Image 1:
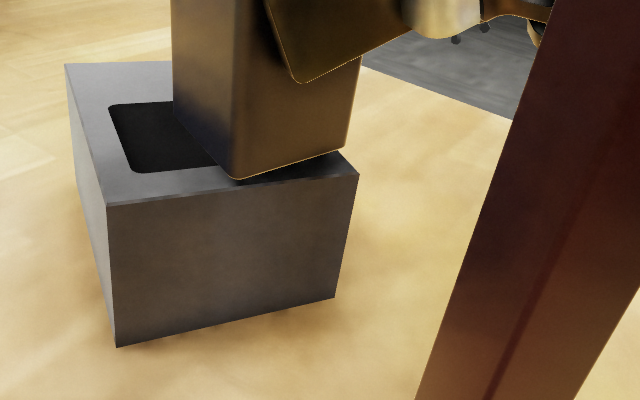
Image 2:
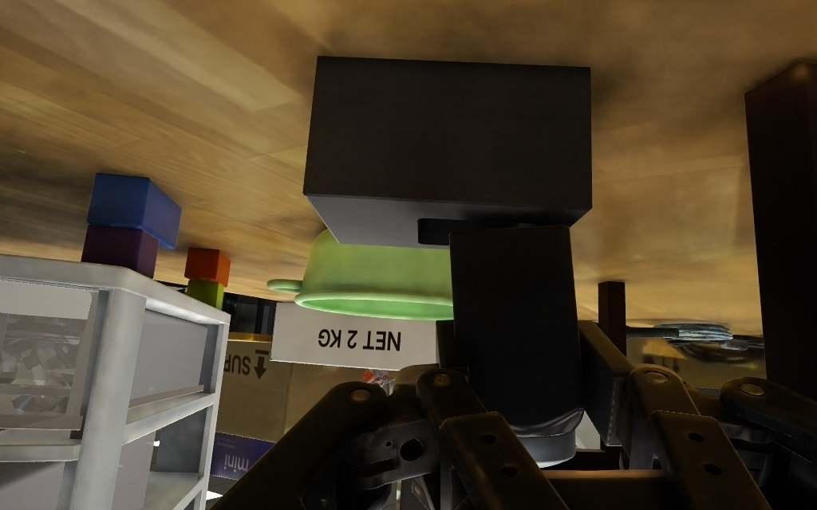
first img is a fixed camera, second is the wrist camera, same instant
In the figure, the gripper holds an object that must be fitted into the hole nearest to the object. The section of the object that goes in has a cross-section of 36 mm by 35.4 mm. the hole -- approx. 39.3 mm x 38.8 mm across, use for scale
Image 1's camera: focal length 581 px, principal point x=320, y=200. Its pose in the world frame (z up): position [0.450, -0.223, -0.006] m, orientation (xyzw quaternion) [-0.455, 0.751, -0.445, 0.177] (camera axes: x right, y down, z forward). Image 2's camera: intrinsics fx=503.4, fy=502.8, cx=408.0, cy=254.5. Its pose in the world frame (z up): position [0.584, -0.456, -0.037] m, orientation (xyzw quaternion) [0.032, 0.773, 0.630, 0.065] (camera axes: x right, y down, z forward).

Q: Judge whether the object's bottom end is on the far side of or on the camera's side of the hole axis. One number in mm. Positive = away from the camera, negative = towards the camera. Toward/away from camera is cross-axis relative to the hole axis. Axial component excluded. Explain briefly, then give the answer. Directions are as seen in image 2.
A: Image 2: leading end at x=508, y=237, hole at x=472, y=235
Image 1: leading end at x=259, y=129, hole at x=191, y=130
Let g be the gap along the axis, d the offset away from image 2's camera, and s the offset to the right in image 2
s ≈ 12.4 mm
In image 2 it looks 0.5 mm out along the axis: 0.97 g + 0.24 d - 0.01 s = 0.5
In image 1 it looks 18.0 mm across the axis (right is positive): -0.92 d + 0.39 s = 18.0
Solving: g = 4.2 mm, d = -14.3 mm
Final answer: -14.3
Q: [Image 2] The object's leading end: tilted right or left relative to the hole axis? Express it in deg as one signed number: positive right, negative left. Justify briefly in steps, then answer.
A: Leading end at x=508, y=237
50 mm back along its center line: x=516, y=394
If it were straight, that would be at x=505, y=395
The difference has a component of 11.7 px right
At about 3.28 px/mm, that's 11.7 / 3.28 = 3.6 mm
Its tail end leans asin(3.6 / 50) = 4° that way, so its leading end points left
Final answer: -4
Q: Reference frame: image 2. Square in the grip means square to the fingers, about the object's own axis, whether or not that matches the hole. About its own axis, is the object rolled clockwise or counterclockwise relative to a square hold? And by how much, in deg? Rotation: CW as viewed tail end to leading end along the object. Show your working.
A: Across its leading end, its midline runs from x=454, y=240 to x=564, y=234
Square in the fingers, that would run from x=454, y=239 to x=562, y=236
So it's rolled about 11° counterclockwise
Final answer: Counterclockwise, 11°
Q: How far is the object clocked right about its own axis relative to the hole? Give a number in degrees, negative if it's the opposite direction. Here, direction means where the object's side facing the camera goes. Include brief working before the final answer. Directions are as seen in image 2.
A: Across its leading end, its midline runs from x=454, y=240 to x=564, y=234
Matched to the hole, that would run from x=454, y=239 to x=562, y=236
So it's rolled about 11° left
Final answer: -11
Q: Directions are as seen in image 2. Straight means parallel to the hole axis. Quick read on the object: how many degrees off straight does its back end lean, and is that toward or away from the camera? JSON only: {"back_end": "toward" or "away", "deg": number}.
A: {"back_end": "away", "deg": 4}
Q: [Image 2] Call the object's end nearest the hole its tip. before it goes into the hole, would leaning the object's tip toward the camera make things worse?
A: yes
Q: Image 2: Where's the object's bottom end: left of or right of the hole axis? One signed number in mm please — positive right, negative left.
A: 12.4
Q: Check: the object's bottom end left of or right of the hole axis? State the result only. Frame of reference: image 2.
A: Right
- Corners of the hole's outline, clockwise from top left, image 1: x=106, y=104, x=235, y=97, x=282, y=158, x=132, y=174
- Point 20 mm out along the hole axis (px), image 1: x=192, y=61
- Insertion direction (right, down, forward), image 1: [-0.14, 0.83, 0.54]
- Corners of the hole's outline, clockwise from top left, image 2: x=417, y=217, x=539, y=224, x=516, y=249, x=417, y=244
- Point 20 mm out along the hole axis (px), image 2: x=470, y=290
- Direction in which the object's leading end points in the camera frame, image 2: [-0.02, -0.99, 0.14]
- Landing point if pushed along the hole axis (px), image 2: x=508, y=225
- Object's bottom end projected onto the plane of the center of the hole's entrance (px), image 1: x=257, y=143
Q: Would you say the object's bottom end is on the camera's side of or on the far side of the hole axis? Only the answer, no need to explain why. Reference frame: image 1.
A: Camera's side
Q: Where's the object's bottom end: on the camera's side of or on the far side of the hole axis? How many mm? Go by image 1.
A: Camera's side, 4.7 mm
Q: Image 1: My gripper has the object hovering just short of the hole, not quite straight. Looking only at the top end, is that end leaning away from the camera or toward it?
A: Toward the camera.
